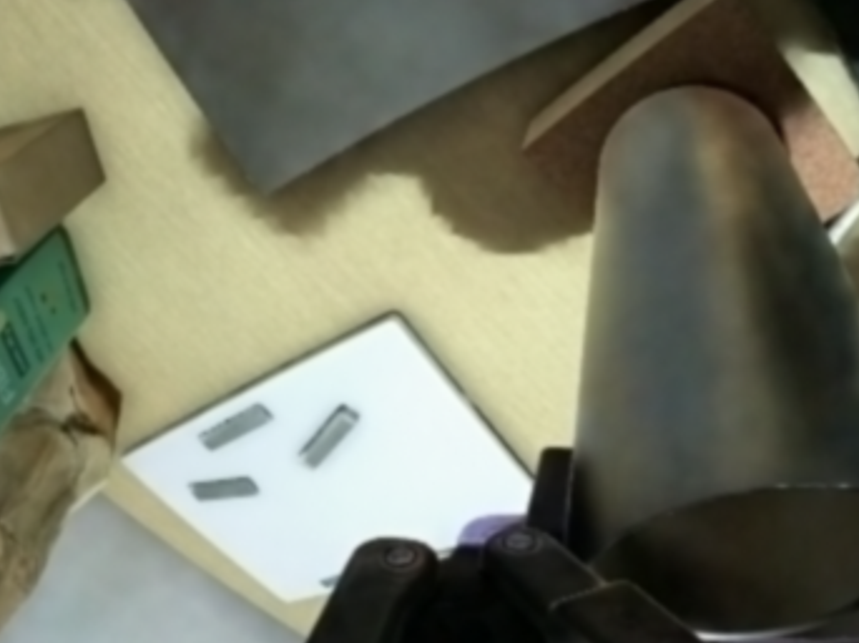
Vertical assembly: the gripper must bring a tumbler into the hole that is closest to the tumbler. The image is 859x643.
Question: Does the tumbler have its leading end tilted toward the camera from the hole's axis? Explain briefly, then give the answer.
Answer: If it were straight, the tumbler would be seen about 25° from end-on
It's seen about 26° from end-on
Its tail end leans 26 - 25 = 1° away from the camera, so its leading end points toward the camera
Answer: yes
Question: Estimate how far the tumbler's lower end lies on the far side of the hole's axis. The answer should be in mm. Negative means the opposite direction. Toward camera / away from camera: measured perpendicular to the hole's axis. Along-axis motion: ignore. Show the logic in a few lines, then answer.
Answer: Leading end at (692, 171), hole at (702, 163)
Gap along the axis ≈ 21.7 mm
Pushed straight in, it lands at (687, 150)
Its miss has a component of 16.3 px toward the camera
Scale that way ≈ 2.16 px/mm
Offset = 16.3 / 2.16 = 7.5 mm
Answer: -7.5
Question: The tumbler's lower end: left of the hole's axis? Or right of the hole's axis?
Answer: left
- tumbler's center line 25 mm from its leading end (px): (698, 200)
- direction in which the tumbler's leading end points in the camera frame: [0.04, -0.66, 0.75]
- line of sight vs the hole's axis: 24 degrees
